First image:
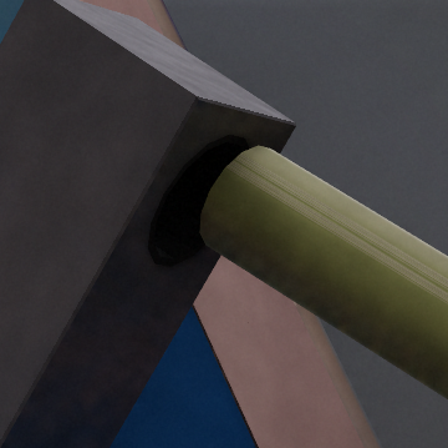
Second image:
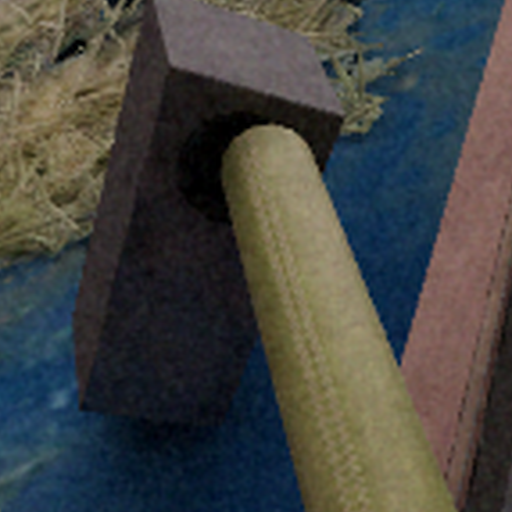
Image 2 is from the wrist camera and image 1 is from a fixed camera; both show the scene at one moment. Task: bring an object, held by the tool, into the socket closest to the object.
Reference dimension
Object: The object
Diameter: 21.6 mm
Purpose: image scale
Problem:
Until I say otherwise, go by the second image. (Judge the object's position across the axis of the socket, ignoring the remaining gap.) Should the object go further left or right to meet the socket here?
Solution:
left

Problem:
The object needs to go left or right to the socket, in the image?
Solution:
Left

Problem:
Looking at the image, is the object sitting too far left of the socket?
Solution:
No

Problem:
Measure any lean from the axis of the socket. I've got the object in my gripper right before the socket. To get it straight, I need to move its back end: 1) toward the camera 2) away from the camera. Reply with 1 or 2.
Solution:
2
